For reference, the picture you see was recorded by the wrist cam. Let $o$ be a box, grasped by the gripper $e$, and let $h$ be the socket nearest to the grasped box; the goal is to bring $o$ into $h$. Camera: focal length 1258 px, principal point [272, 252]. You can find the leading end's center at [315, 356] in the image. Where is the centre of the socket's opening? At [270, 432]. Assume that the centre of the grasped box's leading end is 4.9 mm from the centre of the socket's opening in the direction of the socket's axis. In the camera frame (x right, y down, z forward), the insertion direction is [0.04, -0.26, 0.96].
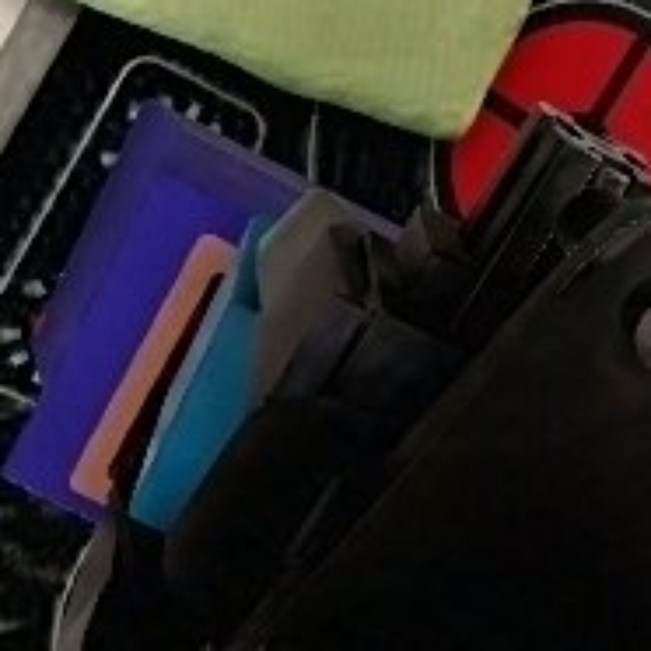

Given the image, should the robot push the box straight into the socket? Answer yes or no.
No. Swing the box's rear end 6 degrees nearer to the camera, pivoting on its leading end. Roll it 3 degrees clockwise, as seen from its rear end. Move the box 5.1 mm to the left and 13.2 mm further from the camera. Then push it straight in.
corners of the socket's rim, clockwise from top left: [216, 269], [443, 387], [321, 585], [103, 476]
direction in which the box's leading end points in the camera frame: [0.07, -0.35, 0.93]
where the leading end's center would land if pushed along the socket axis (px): [315, 343]
